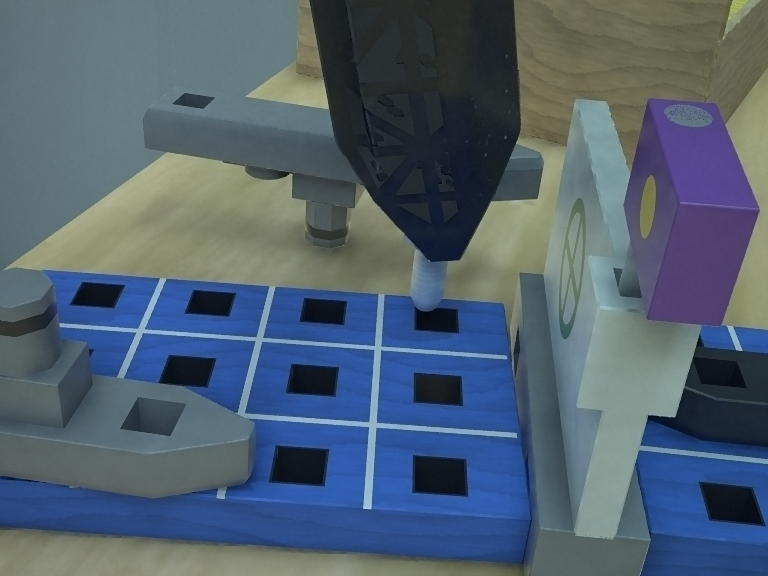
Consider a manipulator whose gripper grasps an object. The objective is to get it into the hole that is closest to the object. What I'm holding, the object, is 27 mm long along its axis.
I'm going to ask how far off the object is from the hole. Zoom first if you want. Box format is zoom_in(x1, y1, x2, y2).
zoom_in(360, 240, 500, 380)
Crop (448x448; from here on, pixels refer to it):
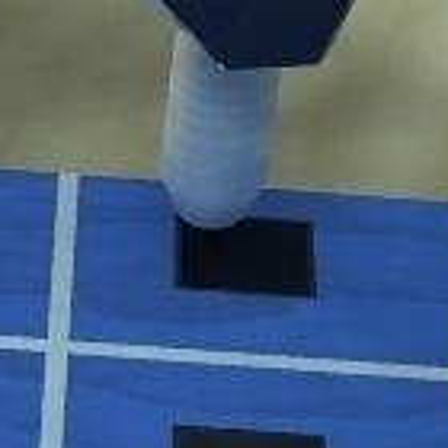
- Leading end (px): (208, 210)
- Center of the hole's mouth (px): (244, 254)
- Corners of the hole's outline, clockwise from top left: (180, 214), (307, 224), (311, 296), (180, 286)
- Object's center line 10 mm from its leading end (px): (225, 74)
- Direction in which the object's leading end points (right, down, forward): [-0.08, 0.81, 0.59]
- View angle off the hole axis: 57°
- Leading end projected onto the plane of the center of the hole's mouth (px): (204, 252)
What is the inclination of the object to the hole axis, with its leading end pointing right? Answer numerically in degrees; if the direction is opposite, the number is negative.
-1
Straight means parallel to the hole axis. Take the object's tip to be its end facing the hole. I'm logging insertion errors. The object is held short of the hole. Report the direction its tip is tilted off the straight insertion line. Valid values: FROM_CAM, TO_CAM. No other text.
FROM_CAM
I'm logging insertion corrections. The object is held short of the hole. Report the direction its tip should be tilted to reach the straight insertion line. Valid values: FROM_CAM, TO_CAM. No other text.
TO_CAM
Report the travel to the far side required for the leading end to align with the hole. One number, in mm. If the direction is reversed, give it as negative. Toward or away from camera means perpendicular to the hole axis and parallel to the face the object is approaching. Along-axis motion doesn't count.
0.3
